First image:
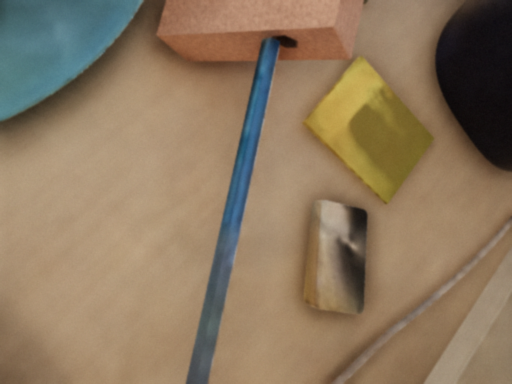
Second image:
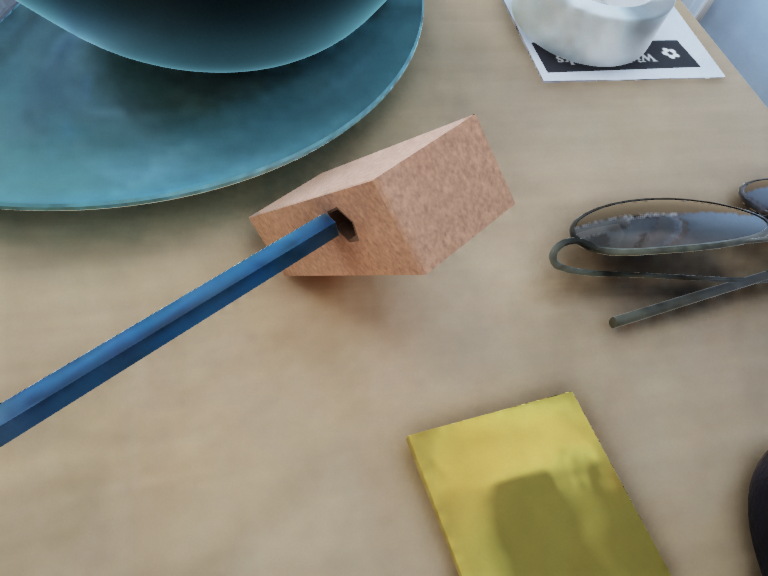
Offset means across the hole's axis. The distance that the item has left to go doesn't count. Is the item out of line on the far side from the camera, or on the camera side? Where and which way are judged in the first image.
On the far side from the camera, 2 mm.
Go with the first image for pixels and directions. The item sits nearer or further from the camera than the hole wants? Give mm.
Further, 2 mm.
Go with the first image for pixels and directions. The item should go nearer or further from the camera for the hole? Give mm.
Nearer, 2 mm.
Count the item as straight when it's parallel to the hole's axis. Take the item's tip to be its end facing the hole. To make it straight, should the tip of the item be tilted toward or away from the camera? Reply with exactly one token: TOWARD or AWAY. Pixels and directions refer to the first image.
TOWARD
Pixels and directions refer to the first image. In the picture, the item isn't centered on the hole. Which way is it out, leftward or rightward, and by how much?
Leftward, 5 mm
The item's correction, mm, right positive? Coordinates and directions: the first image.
5 mm
